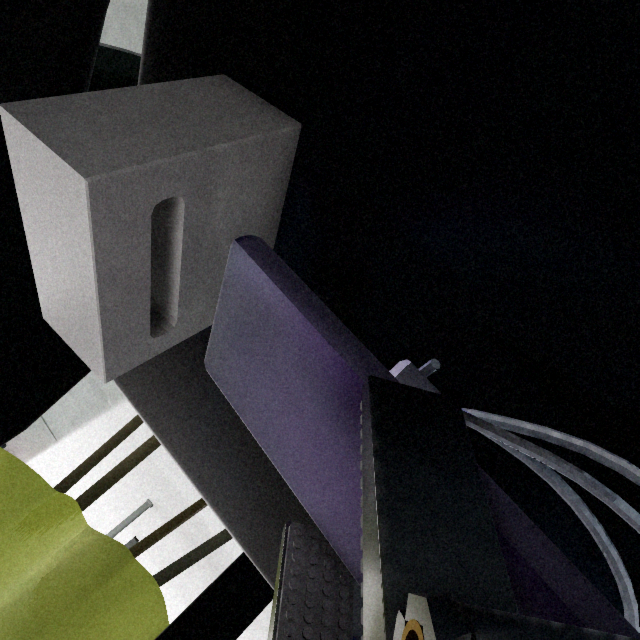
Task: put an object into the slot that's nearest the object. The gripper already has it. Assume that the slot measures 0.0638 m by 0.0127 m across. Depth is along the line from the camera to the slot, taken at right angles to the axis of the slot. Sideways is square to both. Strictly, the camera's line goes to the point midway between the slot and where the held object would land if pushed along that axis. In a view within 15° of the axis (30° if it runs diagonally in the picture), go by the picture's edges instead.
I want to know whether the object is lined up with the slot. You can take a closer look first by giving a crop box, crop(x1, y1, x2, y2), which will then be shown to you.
crop(130, 150, 500, 520)
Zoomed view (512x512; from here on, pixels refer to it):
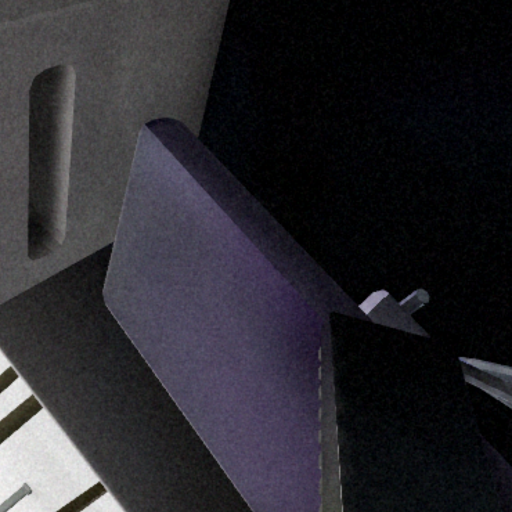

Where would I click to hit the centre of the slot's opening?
x=49, y=172

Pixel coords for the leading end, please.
x=132, y=212

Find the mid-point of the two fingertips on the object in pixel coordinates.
x=314, y=434

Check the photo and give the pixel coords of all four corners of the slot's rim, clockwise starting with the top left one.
x=29, y=74, x=76, y=59, x=64, y=245, x=27, y=265

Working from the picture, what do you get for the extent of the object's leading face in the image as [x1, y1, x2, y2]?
[101, 115, 170, 290]

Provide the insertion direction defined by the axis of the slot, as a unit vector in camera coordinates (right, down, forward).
[-0.73, -0.59, 0.33]

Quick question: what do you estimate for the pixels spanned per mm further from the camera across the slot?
2.4

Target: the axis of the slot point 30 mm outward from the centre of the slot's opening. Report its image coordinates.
x=127, y=242

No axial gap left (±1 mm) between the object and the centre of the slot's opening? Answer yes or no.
no

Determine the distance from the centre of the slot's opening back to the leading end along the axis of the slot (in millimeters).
20.2

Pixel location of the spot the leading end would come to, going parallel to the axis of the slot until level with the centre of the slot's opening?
x=82, y=168

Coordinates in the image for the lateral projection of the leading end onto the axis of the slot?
x=101, y=219

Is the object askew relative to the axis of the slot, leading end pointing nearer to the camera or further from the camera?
further

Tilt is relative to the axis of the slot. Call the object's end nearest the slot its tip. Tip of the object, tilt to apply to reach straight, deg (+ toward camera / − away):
7.4°

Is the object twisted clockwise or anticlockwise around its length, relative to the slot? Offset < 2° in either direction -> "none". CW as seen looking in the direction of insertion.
clockwise

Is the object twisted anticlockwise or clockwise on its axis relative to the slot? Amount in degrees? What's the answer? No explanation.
5.4° clockwise

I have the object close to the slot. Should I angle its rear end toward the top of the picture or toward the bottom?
Top

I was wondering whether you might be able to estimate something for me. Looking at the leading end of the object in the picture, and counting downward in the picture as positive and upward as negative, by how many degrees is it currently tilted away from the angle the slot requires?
-8.3°

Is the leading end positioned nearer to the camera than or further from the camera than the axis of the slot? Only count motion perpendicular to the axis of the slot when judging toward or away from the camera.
further

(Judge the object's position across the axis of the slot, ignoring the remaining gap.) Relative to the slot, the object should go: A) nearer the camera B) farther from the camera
A
